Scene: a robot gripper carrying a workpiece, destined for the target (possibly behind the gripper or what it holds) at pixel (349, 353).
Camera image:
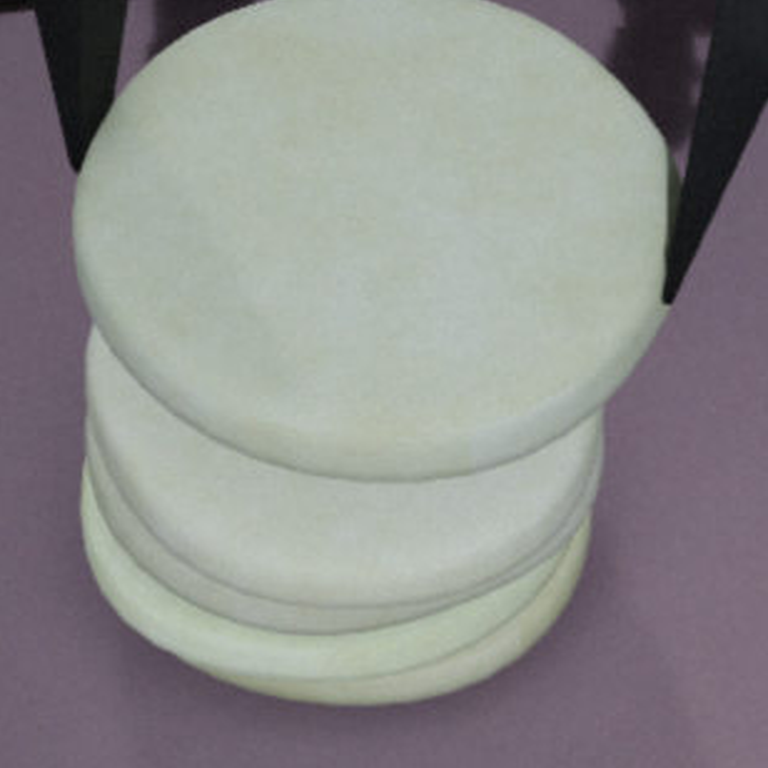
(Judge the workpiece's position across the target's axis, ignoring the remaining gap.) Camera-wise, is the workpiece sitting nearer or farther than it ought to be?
nearer
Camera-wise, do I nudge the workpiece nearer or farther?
farther
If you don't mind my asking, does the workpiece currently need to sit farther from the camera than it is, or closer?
farther
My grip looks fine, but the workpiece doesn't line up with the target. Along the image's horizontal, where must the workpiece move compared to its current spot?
To the left of it.
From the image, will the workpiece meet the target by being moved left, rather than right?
Yes
